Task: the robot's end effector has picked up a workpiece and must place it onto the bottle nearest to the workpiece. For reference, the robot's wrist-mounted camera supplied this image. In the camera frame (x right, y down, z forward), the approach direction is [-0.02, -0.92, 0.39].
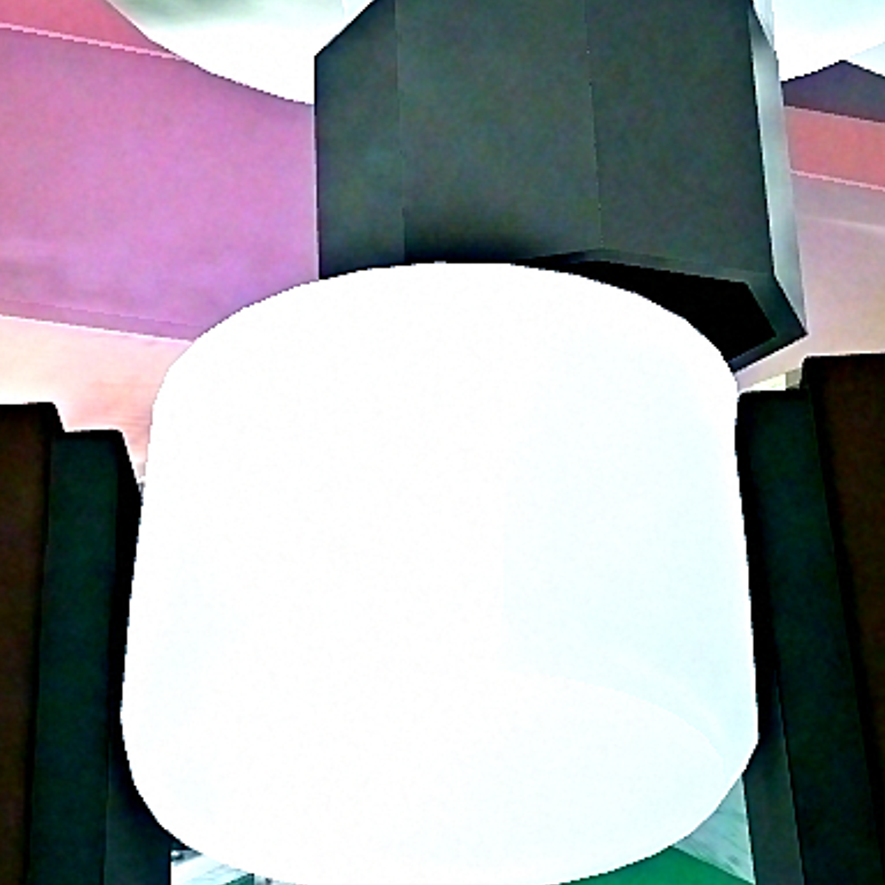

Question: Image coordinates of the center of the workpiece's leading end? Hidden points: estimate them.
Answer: (444, 427)
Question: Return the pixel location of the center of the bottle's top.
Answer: (567, 336)
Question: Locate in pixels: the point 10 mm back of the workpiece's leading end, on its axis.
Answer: (451, 616)
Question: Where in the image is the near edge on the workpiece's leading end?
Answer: (428, 261)
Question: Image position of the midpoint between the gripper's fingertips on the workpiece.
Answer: (437, 530)
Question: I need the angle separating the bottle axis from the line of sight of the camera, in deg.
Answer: 71
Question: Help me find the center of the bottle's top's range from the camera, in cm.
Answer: 11.9 cm
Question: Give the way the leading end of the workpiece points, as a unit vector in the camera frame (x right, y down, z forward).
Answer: [0.00, -0.81, 0.59]
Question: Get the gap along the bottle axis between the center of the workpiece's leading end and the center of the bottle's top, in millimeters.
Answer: 4.1
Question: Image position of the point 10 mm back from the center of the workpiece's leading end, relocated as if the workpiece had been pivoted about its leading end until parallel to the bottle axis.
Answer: (453, 634)
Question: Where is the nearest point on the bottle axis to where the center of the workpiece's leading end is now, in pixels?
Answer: (573, 418)
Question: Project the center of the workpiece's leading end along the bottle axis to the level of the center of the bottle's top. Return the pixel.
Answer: (440, 345)
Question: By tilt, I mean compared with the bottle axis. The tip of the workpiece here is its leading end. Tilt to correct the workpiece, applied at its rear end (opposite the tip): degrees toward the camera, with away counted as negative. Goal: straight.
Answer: -14°
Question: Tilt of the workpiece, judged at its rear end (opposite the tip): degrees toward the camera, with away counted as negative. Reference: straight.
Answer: 14°
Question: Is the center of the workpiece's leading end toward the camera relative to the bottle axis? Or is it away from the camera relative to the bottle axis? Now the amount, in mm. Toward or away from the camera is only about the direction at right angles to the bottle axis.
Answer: 0.5 mm away
